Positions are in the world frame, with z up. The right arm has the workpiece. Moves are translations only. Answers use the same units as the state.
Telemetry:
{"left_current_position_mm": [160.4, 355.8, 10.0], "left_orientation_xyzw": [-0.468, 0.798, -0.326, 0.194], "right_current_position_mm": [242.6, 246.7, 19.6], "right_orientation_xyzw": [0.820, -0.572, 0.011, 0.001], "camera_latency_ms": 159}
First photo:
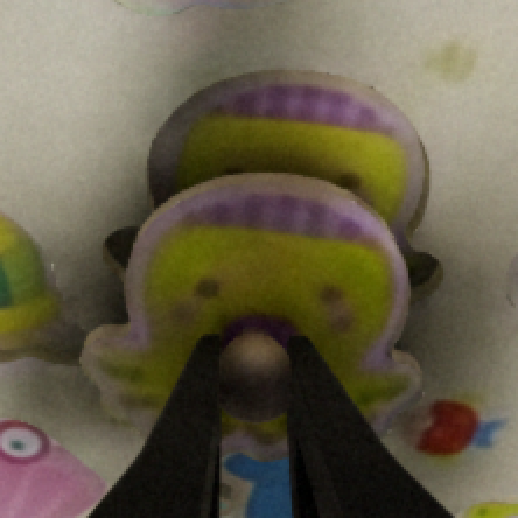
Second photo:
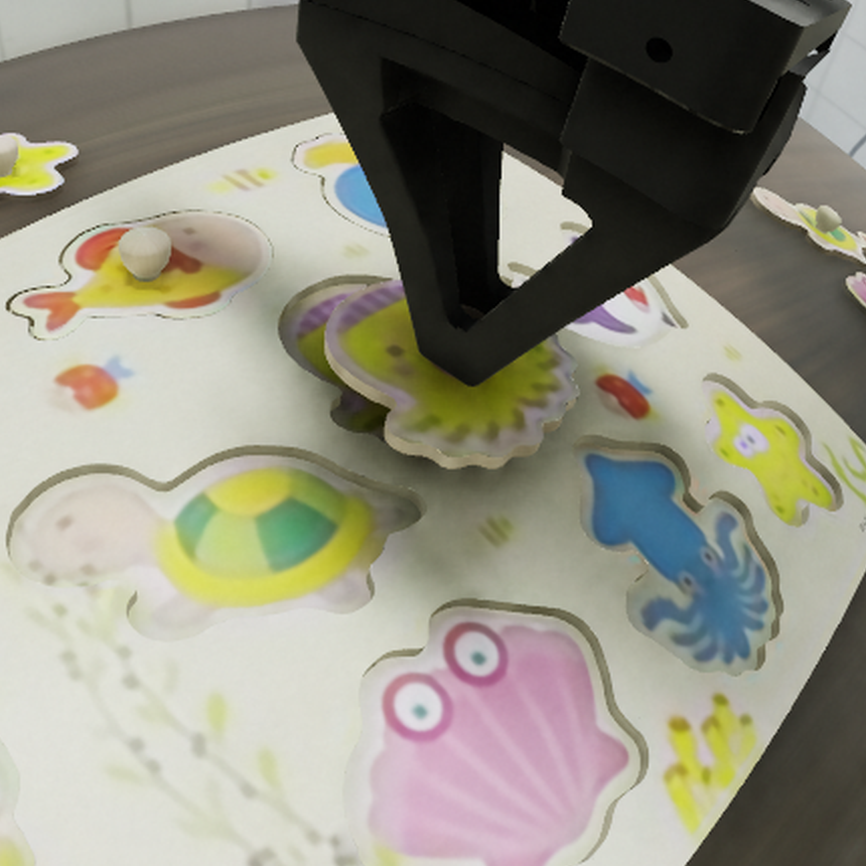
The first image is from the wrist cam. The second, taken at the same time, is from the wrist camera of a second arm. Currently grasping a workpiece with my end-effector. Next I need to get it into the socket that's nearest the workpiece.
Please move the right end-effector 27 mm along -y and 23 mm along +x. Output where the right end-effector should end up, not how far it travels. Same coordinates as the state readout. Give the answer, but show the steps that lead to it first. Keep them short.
Now at [242.6, 246.7, 19.6]
Move by [23.0, -27.0, 0.0]
x: 242.6 + 23.0 = 265.6
y: 246.7 - 27.0 = 219.7
z: 19.6 + 0.0 = 19.6
Final answer: [265.6, 219.7, 19.6]
